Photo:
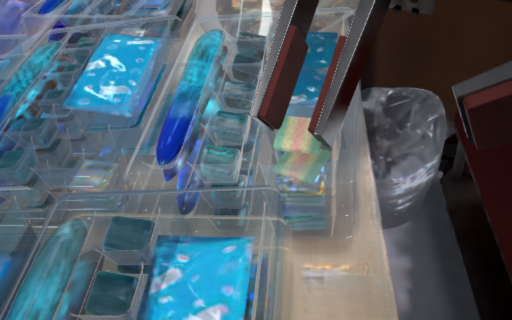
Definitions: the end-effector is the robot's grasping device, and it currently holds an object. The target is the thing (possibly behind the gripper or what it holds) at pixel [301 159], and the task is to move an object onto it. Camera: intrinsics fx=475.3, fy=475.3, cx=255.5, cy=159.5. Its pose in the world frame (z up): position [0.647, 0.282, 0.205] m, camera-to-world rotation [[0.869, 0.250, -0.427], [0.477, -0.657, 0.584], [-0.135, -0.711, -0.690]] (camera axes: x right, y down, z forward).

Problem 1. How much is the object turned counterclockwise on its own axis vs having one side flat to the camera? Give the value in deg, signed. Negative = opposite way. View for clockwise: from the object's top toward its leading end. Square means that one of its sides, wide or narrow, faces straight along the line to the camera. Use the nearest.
-9

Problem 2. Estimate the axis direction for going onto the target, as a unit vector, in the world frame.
[0.00, 0.00, -1.00]

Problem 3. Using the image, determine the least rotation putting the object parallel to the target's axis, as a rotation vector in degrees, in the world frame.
[0, -4, 0]

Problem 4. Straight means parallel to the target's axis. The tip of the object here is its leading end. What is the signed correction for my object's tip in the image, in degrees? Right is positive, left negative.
3°

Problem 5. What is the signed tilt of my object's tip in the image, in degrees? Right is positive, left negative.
-3°

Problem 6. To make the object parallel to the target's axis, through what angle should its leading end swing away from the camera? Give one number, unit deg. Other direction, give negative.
-2

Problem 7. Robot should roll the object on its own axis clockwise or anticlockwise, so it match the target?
clockwise

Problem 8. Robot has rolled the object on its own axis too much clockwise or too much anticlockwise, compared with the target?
anticlockwise

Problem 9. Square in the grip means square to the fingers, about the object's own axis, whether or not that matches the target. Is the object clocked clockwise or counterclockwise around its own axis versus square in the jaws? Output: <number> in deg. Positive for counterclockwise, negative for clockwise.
15

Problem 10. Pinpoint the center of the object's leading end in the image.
(299, 136)

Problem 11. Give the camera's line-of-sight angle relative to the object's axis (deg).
47°

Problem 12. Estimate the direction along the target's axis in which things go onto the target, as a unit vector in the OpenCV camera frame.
[0.13, 0.71, 0.69]

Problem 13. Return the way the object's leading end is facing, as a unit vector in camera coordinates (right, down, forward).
[0.08, 0.69, 0.72]

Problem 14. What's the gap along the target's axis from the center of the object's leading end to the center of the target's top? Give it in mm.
14.5 mm

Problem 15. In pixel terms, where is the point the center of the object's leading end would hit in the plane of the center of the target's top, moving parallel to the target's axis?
(301, 159)

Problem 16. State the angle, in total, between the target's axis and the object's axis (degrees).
4°
